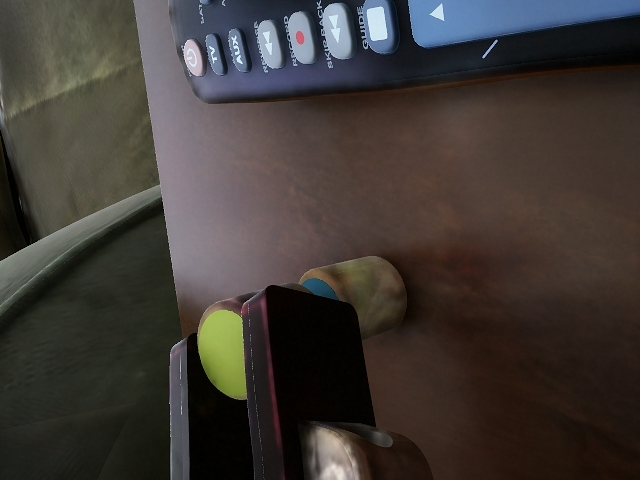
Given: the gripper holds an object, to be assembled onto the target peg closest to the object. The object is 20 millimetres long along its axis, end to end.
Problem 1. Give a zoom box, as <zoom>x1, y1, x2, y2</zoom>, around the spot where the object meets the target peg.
<zoom>210, 220, 420, 430</zoom>
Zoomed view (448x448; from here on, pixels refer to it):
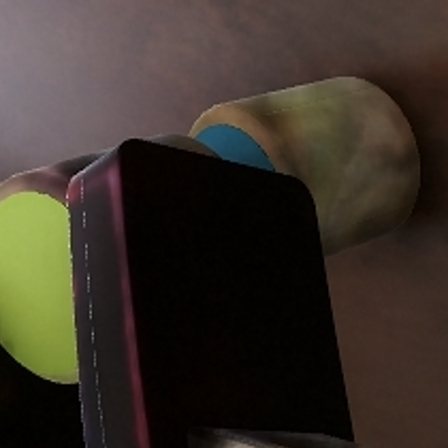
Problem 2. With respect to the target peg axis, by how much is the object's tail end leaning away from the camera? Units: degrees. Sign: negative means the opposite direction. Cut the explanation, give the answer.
-9.6
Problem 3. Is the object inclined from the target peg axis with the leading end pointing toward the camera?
no
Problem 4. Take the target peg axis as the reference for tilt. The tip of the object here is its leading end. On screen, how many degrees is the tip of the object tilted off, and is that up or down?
2.4°, up
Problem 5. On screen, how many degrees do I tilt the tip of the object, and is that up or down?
2.4°, down
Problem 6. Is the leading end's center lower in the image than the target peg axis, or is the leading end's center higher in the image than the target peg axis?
lower
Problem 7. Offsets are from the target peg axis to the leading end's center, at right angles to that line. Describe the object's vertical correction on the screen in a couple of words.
Move it up
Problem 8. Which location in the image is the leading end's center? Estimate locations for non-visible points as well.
(186, 225)
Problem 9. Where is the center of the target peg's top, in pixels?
(233, 193)
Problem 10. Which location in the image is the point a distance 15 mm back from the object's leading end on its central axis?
(75, 267)
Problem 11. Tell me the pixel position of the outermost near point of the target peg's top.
(291, 175)
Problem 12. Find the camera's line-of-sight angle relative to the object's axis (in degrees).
43.8°
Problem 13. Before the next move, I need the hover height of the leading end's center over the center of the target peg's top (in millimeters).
7 mm
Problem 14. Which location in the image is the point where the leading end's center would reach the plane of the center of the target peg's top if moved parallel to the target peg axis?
(236, 210)
